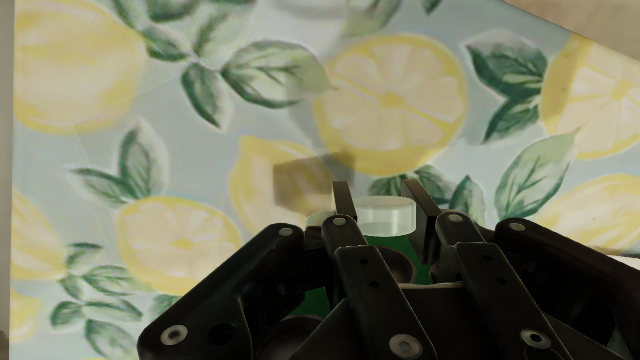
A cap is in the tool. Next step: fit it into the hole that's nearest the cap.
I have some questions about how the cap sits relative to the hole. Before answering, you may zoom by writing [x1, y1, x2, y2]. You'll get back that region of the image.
[260, 170, 430, 340]
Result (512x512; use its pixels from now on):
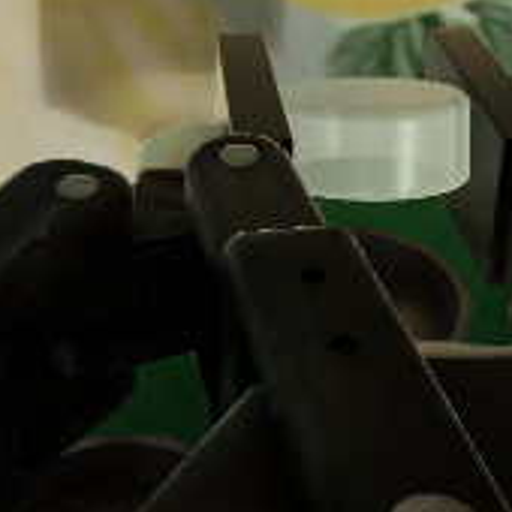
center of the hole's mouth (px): [355, 293]
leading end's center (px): [367, 176]
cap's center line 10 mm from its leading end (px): [366, 105]
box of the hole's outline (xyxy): [254, 231, 460, 367]
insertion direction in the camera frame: [0.02, 0.90, 0.44]
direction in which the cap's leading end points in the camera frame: [0.03, 0.99, 0.11]
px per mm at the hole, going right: 6.7
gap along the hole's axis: 23.3 mm
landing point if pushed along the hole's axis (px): [358, 307]
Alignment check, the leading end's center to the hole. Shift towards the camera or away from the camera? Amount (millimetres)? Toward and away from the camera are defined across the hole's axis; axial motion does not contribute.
away, 3.0 mm
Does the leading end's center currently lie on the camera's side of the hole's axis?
yes
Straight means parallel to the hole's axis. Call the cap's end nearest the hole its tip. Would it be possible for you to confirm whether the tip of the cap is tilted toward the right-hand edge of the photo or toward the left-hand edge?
It is tilted toward the right-hand edge.
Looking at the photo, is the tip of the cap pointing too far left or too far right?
It's pointing too far right.
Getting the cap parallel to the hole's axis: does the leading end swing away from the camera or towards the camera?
away
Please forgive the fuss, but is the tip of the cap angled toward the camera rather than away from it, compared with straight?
Yes
